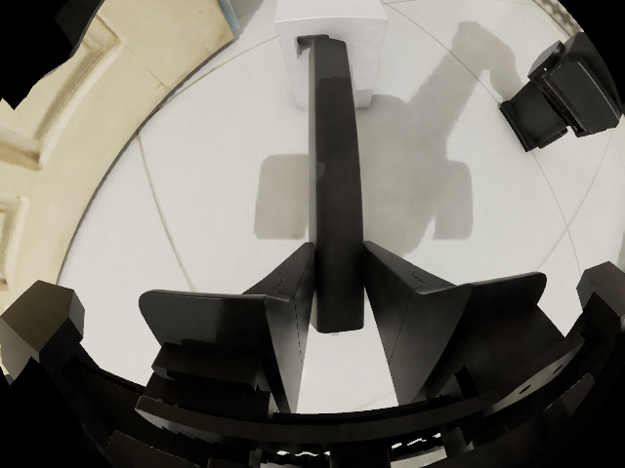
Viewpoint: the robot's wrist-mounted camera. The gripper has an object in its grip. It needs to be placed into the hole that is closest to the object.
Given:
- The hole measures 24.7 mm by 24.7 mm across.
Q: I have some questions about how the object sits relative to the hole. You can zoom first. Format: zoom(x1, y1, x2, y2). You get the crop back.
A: zoom(230, 0, 390, 160)
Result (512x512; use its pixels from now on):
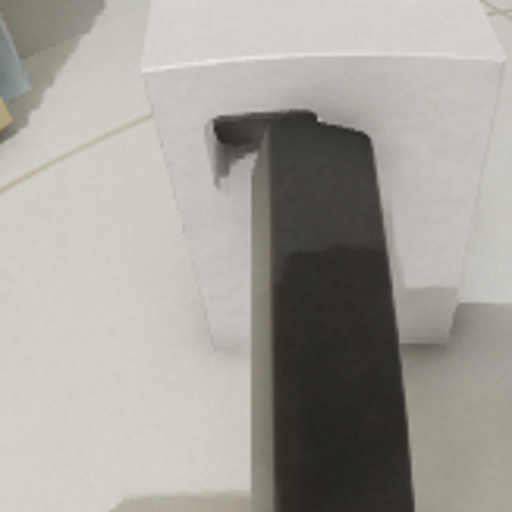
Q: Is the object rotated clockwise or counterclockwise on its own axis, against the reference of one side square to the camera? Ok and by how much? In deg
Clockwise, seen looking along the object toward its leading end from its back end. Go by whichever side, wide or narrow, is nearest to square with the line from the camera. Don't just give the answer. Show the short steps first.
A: Across its leading end, its midline runs from x=258, y=149 to x=360, y=168
Square to the camera, that would run from x=257, y=161 to x=362, y=157
So it's rolled about 19° clockwise
Answer: 19° clockwise
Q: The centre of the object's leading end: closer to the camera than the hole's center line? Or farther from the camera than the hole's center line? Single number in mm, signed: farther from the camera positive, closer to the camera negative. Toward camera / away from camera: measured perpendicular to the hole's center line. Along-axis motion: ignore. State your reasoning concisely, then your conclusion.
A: Leading end at x=310, y=158, hole at x=265, y=153
Gap along the axis ≈ 2.9 mm
Pushed straight in, it lands at x=309, y=150
Its miss has a component of 0.5 px closer to the camera
Scale that way ≈ 3.25 px/mm
Offset = 0.5 / 3.25 = 0.2 mm
Answer: -0.2
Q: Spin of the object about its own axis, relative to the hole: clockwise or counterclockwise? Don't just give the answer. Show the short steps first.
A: Across its leading end, its midline runs from x=258, y=149 to x=360, y=168
Matched to the hole, that would run from x=257, y=161 to x=362, y=157
So it's rolled about 18° clockwise
Answer: clockwise
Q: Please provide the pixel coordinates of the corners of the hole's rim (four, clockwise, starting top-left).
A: x=200, y=117, x=322, y=108, x=324, y=189, x=216, y=196
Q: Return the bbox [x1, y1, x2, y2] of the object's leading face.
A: [247, 111, 377, 202]
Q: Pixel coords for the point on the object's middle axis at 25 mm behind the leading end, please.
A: x=315, y=231
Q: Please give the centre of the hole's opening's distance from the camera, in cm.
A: 18.0 cm
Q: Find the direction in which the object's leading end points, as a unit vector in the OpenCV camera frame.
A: [-0.01, -0.99, 0.11]
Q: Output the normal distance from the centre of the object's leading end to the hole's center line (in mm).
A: 9.4
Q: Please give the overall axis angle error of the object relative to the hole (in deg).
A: 1
